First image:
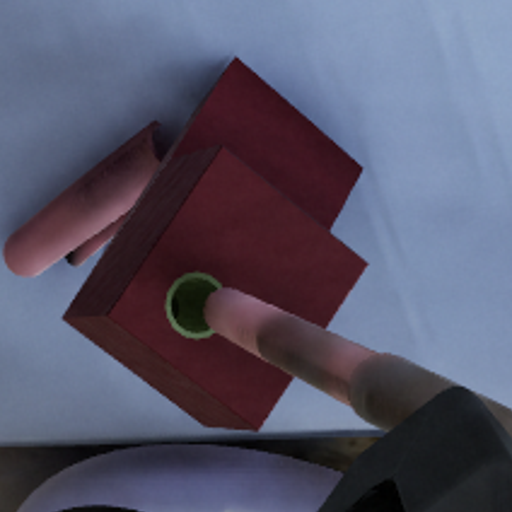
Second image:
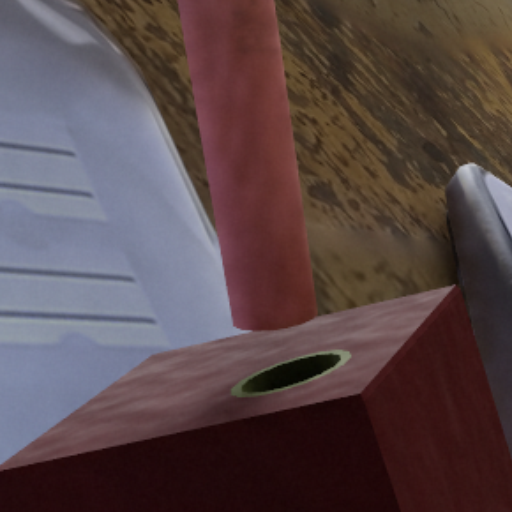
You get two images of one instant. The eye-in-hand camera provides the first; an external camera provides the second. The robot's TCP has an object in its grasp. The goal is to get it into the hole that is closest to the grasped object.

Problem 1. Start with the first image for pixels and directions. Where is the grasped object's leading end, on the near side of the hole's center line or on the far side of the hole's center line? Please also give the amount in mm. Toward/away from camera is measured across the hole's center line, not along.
far side, 3 mm

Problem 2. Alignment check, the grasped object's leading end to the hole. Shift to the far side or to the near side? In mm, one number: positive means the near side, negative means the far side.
+3

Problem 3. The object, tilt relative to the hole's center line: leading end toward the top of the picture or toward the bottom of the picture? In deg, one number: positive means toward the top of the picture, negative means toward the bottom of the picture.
+8

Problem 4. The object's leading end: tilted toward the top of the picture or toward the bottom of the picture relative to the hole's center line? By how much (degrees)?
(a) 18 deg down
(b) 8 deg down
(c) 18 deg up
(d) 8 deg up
d

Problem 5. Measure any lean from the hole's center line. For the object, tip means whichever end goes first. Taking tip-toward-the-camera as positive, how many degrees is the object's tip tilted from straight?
-8 degrees

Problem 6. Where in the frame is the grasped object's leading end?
(223, 309)

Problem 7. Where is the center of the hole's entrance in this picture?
(196, 305)

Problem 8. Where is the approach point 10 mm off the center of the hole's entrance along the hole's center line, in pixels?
(221, 303)

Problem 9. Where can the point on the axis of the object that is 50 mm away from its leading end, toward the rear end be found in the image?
(323, 359)

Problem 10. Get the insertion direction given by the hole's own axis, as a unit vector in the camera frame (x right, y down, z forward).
[-0.31, -0.05, 0.95]

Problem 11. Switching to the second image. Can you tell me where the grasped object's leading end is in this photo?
(277, 329)

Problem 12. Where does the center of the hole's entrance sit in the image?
(291, 372)

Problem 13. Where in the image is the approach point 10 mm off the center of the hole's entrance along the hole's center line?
(249, 251)

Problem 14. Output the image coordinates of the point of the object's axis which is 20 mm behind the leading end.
(237, 76)

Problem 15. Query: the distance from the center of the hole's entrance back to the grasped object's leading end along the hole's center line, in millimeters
3 mm

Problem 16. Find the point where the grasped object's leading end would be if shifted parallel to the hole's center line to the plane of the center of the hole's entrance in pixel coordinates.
(289, 364)

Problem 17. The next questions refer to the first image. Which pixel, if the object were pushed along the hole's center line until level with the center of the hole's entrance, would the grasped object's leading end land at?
(216, 310)
